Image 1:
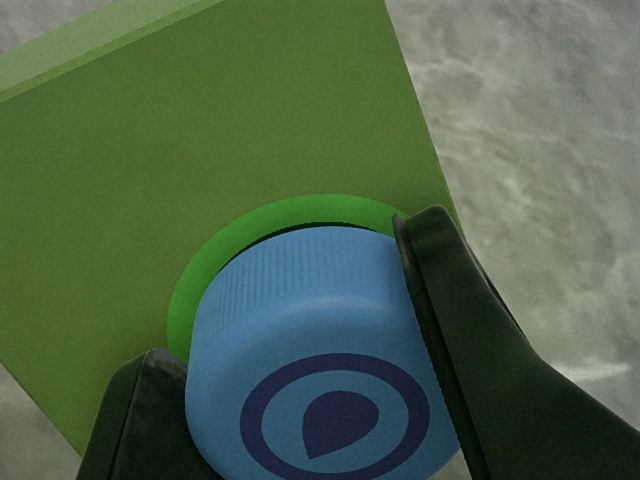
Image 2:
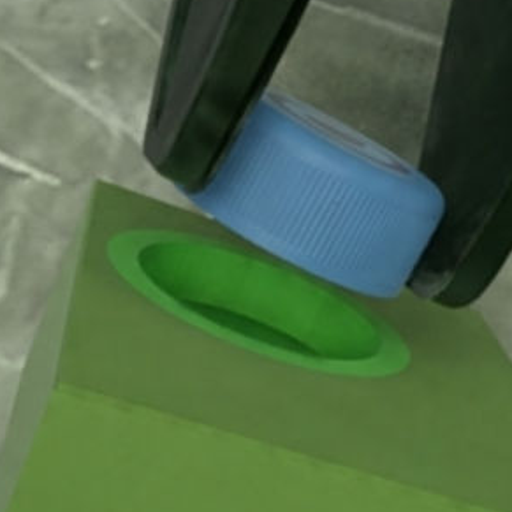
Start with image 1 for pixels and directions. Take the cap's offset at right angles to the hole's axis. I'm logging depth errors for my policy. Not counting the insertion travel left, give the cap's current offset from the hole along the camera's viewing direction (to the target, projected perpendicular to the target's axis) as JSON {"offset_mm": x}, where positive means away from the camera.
{"offset_mm": -6.4}

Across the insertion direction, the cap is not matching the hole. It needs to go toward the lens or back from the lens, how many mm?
Back from the lens, 6.4 mm.

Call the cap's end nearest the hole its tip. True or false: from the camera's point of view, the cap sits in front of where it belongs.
True

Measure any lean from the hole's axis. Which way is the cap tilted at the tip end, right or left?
Right

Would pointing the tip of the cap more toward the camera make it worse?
Yes
